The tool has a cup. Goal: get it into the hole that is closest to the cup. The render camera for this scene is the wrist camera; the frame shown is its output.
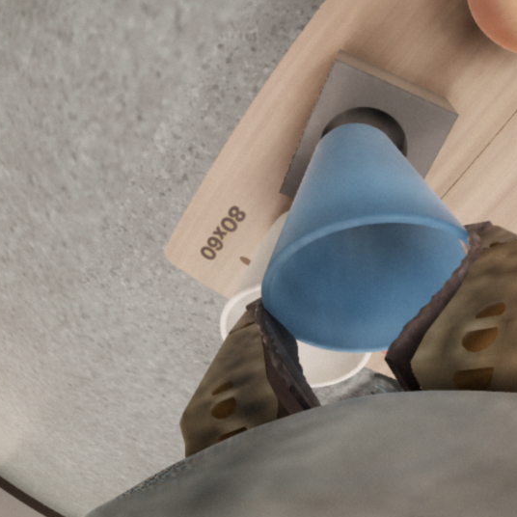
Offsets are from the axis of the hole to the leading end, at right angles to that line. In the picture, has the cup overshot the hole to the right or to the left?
It has overshot to the left.

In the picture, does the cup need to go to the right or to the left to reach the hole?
It needs to go to the right.

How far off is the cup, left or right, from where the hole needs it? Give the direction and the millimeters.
5.1 mm left

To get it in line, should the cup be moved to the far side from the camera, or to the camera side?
To the far side from the camera, 3.7 mm.

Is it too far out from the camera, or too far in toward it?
Too far in toward the camera, 3.7 mm.

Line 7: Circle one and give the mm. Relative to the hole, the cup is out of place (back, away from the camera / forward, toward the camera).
Forward, toward the camera, 3.7 mm

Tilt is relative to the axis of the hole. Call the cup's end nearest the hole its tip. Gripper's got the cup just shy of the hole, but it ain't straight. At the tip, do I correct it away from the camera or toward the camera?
Away

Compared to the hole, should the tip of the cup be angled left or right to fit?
Right.

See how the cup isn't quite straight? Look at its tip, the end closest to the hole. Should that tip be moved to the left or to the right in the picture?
Right
